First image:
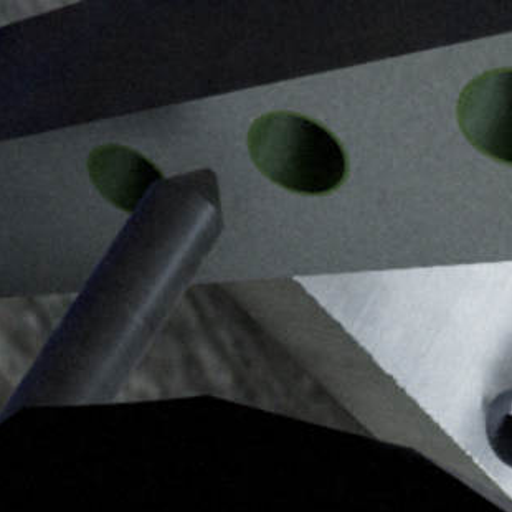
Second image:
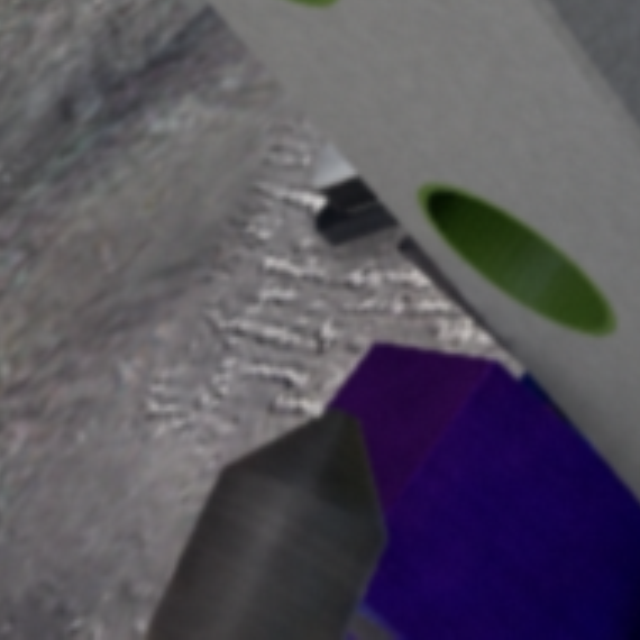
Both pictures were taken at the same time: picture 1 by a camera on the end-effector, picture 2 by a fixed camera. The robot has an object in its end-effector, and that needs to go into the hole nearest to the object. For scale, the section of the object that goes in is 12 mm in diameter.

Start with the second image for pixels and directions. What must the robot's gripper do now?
Swing the object's tail end 13° left, pivoting on its leading end. Shift the object 3 mm right and 9 mm closer to the camera. Then guide it straight in.
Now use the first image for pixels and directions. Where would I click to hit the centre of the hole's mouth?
(297,154)
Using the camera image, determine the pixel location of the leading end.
(210,172)
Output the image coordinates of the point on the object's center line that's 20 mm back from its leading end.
(135,286)
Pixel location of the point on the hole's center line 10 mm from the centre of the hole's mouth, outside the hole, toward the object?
(268,202)
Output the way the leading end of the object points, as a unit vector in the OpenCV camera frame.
[0.54, -0.83, 0.17]
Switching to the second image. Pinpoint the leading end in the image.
(345,413)
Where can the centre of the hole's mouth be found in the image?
(515,260)
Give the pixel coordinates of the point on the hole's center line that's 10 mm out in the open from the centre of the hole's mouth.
(427,383)
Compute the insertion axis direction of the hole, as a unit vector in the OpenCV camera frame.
[0.54, -0.73, 0.42]
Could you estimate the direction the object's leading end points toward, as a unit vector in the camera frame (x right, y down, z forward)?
[0.36, -0.85, 0.39]
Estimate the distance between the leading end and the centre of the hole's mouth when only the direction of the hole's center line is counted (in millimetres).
13
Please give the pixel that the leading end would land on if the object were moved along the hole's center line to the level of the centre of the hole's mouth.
(456,263)
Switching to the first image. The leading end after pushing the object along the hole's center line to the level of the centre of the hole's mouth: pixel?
(249,110)
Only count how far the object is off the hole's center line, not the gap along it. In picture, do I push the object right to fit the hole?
Yes
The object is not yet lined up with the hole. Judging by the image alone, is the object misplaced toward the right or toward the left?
Toward the left
